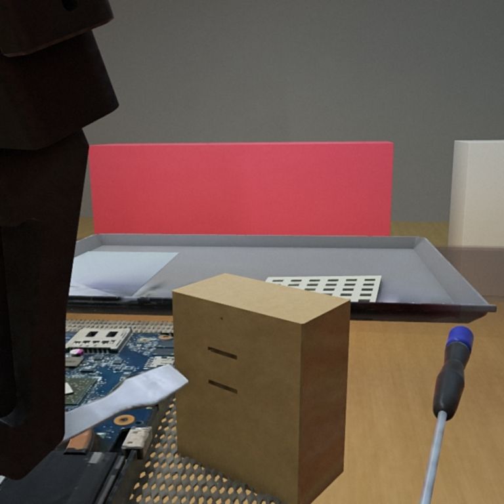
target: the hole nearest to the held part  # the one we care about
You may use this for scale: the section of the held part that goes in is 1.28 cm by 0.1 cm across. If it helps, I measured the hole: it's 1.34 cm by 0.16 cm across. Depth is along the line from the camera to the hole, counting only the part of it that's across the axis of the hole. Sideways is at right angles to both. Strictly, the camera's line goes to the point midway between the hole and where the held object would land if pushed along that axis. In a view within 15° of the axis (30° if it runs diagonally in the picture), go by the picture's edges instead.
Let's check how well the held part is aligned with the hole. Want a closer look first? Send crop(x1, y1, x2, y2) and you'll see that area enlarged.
crop(30, 274, 260, 504)
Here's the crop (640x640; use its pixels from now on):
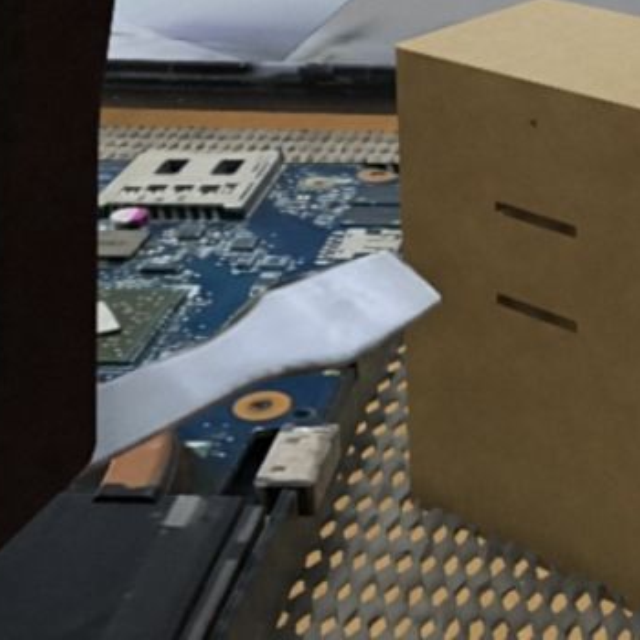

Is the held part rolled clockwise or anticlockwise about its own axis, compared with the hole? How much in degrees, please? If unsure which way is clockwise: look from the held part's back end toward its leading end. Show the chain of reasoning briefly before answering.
Across its leading end, its midline runs from (389, 250) to (449, 296)
Matched to the hole, that would run from (388, 262) to (450, 284)
So it's rolled about 18° clockwise
=> clockwise, 18°

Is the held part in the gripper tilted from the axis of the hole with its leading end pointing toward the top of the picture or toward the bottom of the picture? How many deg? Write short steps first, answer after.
Leading end at (419, 273)
30 mm back along its center line: (208, 374)
If it were straight, that would be at (207, 375)
The difference has a component of 0.5 px toward the top of the picture
At about 10.08 px/mm, that's 0.5 / 10.08 = 0.0 mm
Its back end leans asin(0.0 / 30) = 0° that way
=> 0°

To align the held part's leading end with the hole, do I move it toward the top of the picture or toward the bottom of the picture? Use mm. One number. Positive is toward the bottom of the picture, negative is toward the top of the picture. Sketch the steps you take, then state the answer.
Leading end at (419, 273), hole at (535, 219)
Gap along the axis ≈ 19.8 mm
Pushed straight in, it lands at (531, 218)
Its miss has a component of 1.9 px toward the top of the picture
Scale that way ≈ 8.11 px/mm
Offset = 1.9 / 8.11 = 0.2 mm
=> 0.2

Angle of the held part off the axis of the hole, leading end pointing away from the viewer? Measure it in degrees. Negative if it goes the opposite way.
0
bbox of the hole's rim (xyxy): [494, 200, 576, 238]
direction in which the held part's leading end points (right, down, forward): [0.61, -0.17, 0.78]
